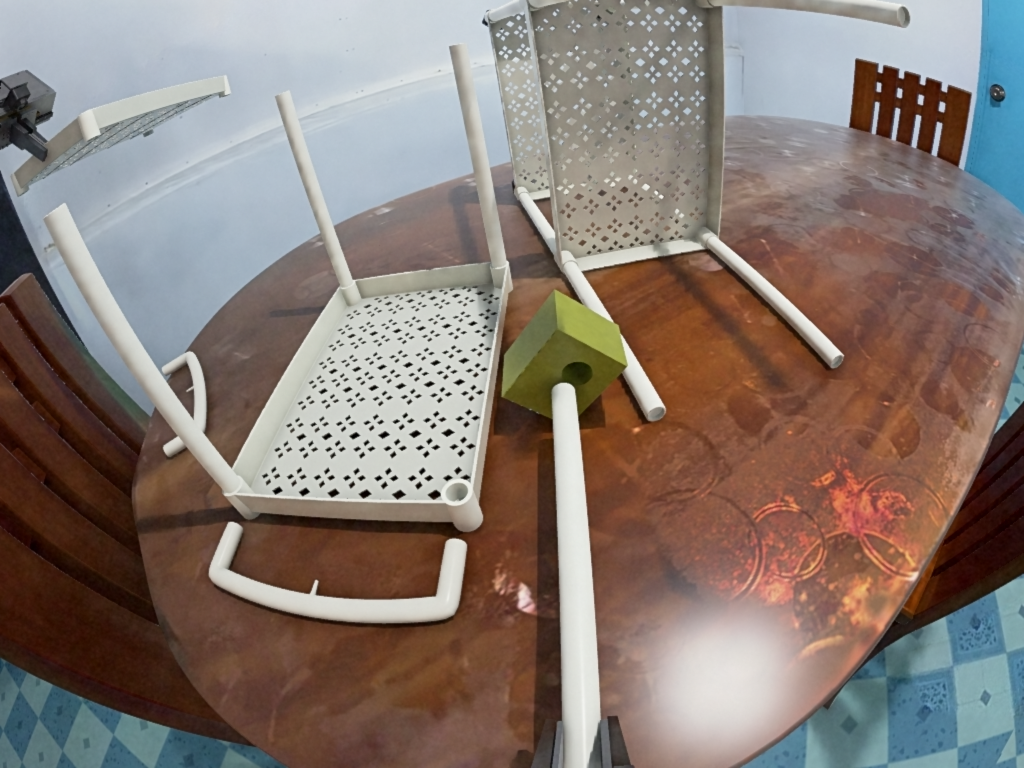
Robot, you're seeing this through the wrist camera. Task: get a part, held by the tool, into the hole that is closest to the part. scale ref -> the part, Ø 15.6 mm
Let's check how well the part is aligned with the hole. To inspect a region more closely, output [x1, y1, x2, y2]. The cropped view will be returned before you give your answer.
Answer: [500, 350, 640, 490]
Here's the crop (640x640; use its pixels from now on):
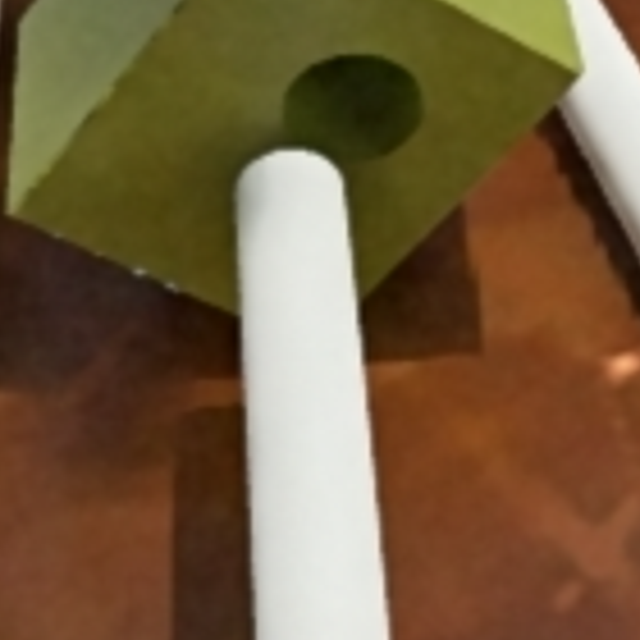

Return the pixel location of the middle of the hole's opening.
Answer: [352, 109]

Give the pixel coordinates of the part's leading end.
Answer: [289, 191]

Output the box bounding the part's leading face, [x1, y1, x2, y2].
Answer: [235, 150, 342, 231]

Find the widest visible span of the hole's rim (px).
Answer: 145 px

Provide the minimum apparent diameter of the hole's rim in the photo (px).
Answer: 108 px

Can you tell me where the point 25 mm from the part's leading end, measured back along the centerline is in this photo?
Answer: [298, 310]

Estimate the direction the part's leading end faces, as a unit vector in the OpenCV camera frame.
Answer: [0.03, -0.64, 0.77]

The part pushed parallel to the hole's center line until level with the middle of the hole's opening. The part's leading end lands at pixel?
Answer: [286, 160]

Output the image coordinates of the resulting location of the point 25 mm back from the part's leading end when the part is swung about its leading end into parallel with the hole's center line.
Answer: [297, 316]

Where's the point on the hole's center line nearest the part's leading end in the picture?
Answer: [356, 140]

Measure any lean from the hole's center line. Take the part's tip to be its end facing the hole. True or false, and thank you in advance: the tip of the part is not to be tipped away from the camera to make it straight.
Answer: True

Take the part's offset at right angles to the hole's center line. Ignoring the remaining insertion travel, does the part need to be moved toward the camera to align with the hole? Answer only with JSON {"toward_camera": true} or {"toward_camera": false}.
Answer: {"toward_camera": true}

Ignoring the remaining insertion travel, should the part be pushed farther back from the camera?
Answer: No.

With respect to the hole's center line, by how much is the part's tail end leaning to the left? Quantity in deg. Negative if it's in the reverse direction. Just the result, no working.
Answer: 0
